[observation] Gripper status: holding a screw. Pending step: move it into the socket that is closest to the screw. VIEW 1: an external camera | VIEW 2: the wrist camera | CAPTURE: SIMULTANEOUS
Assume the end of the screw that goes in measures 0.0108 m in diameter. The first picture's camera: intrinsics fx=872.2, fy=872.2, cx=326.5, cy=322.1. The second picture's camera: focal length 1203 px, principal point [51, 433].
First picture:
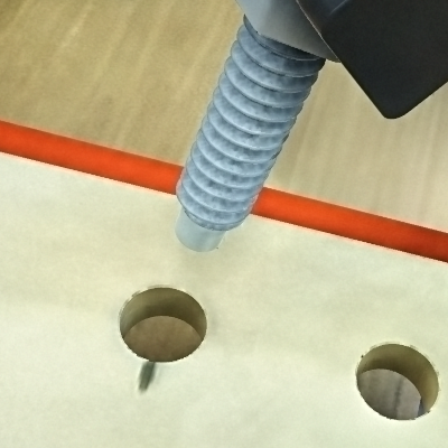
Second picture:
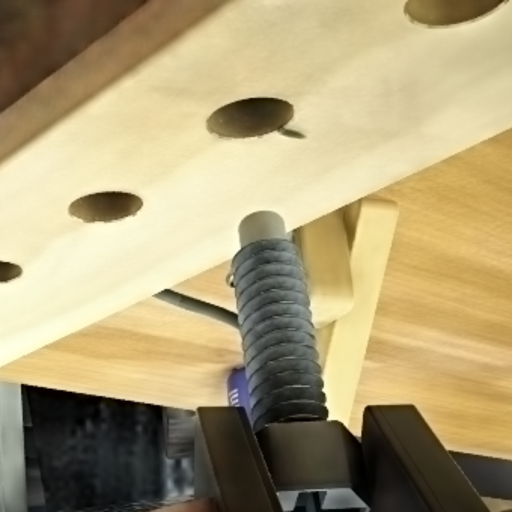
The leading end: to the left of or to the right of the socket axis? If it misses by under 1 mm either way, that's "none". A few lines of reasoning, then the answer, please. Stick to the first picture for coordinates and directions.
Leading end at [197, 235], socket at [163, 323]
Gap along the axis ≈ 21.0 mm
Pushed straight in, it lands at [191, 306]
Its miss has a component of 27.1 px to the right
Scale that way ≈ 6.02 px/mm
Offset = 27.1 / 6.02 = 4.5 mm
Answer: right

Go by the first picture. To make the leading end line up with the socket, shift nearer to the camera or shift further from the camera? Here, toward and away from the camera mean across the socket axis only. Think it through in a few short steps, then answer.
The first picture: leading end at [197, 235], socket at [163, 323]
The second picture: leading end at [260, 223], socket at [250, 119]
Let g be the gap along the axis, d the offset away from the first picture's camera, and s the offset to the right in the first picture
s ≈ 4.5 mm
In the first picture it looks 13.2 mm out along the axis: 0.49 g + 0.87 d - 0.03 s = 13.2
In the second picture it looks 16.2 mm out along the axis: 0.89 g - 0.27 d - 0.37 s = 16.2
Solving: g = 21.1 mm, d = 3.4 mm
Answer: nearer

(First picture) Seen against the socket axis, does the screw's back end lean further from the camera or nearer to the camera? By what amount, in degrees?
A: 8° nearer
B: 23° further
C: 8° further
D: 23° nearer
C

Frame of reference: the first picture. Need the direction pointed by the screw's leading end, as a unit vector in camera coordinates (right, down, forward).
[-0.40, 0.57, 0.72]

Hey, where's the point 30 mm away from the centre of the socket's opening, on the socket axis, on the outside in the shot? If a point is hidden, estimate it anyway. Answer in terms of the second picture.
[269, 288]

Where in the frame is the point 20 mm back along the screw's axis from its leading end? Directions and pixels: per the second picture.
[276, 328]

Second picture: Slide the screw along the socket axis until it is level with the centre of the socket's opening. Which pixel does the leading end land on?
[247, 103]
